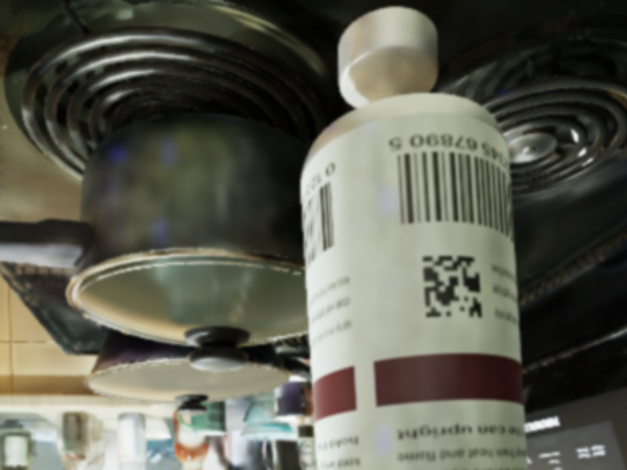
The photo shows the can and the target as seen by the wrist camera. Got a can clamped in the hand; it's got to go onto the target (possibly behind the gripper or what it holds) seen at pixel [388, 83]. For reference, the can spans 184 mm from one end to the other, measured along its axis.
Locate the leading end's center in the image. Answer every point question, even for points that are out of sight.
(400, 156)
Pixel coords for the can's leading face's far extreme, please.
(401, 203)
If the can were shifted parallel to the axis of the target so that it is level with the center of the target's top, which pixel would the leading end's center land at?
(397, 77)
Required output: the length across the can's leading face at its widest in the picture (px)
200
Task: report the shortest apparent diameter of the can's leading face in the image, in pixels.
110
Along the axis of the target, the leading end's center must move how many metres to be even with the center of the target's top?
0.0209 m
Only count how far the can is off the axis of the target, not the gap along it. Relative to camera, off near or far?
Near
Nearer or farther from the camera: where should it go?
farther
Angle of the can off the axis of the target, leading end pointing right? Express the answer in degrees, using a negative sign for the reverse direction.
-1
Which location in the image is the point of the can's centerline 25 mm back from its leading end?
(406, 251)
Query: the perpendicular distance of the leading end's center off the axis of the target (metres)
0.0032
